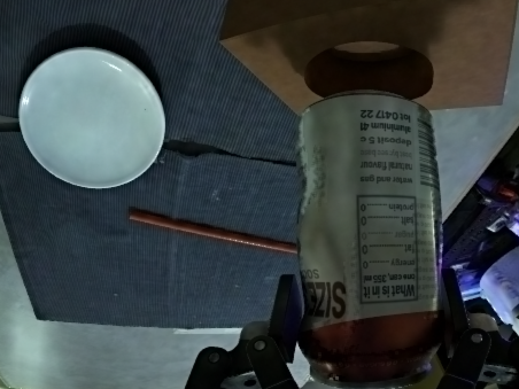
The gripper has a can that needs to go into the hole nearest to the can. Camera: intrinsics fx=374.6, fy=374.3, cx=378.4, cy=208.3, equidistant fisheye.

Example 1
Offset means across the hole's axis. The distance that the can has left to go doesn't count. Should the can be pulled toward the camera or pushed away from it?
pushed

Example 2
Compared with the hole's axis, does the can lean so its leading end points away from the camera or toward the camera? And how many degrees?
Toward, 1 deg

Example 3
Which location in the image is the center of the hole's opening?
(371,78)

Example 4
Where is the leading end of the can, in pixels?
(368,112)

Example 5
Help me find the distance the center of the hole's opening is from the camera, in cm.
20.2 cm

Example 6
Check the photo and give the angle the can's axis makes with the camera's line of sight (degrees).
66 deg

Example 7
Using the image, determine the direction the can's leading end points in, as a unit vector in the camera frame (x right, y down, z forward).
[-0.02, -0.99, 0.15]

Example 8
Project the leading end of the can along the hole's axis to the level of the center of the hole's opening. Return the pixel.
(368,72)

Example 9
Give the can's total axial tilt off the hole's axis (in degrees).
1 deg
